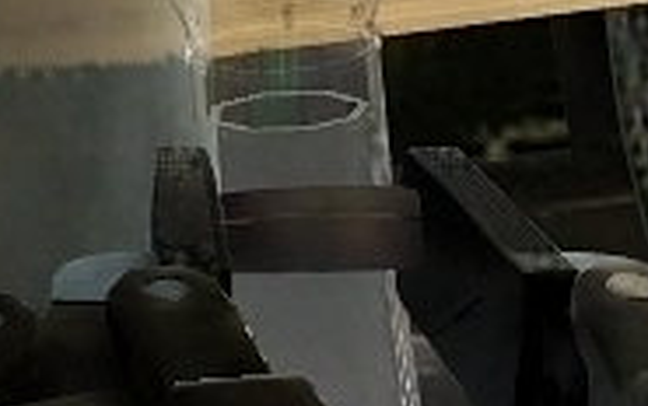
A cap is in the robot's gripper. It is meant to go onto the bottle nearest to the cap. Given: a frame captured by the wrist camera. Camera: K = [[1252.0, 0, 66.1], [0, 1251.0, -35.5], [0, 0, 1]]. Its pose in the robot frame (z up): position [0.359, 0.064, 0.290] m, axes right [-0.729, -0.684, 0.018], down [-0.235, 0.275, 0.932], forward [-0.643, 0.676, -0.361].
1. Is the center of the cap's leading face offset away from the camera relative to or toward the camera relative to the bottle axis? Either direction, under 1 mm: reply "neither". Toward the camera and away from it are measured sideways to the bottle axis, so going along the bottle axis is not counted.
Away
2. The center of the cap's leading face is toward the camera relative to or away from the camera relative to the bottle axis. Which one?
Away
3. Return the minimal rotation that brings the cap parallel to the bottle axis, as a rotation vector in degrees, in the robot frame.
[5, 5, 0]
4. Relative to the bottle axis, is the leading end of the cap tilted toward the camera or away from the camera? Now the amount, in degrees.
6 degrees toward
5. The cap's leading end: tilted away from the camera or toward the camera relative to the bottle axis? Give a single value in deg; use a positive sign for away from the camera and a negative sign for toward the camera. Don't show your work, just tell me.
-6
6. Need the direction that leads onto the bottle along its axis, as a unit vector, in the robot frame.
[0.00, 0.00, -1.00]
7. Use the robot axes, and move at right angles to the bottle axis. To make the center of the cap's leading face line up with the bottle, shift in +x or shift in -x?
+x
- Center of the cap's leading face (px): x=312, y=194
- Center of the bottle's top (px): x=286, y=112
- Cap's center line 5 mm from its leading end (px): x=315, y=234
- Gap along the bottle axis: 10.0 mm
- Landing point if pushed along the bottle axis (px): x=305, y=118
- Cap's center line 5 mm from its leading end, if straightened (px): x=316, y=233
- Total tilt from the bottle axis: 6 degrees
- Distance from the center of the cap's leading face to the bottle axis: 4.6 mm
